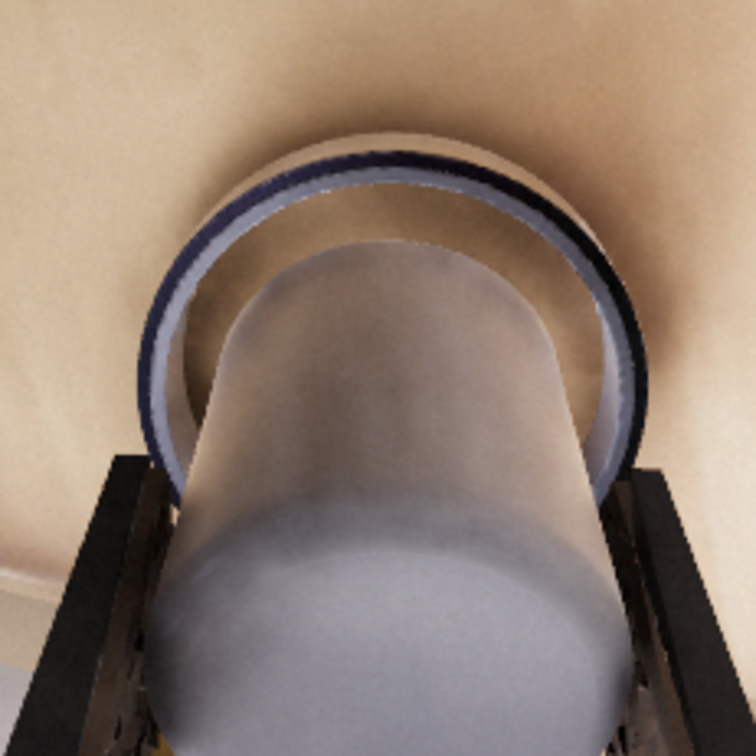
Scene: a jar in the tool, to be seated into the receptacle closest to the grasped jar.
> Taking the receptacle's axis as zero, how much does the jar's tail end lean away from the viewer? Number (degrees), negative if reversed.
10
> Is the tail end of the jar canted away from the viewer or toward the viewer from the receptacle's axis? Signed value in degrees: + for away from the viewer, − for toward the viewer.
10
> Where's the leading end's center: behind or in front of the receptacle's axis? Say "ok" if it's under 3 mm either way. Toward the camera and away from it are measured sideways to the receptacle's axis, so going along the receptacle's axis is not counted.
in front
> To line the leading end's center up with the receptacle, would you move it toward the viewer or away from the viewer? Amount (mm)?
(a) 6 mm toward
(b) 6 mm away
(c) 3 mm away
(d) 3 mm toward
b
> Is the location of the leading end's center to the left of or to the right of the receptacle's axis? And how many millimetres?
left, 1 mm
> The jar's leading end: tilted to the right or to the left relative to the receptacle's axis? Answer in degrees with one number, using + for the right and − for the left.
-1
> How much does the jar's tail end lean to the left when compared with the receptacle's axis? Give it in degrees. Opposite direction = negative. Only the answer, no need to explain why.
-1
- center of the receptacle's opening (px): (390, 407)
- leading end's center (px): (388, 390)
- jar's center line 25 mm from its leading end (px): (387, 495)
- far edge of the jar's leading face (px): (381, 521)
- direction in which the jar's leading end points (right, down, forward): [0.01, -0.55, 0.84]
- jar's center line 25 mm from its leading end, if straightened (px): (384, 467)
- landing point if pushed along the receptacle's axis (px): (389, 371)
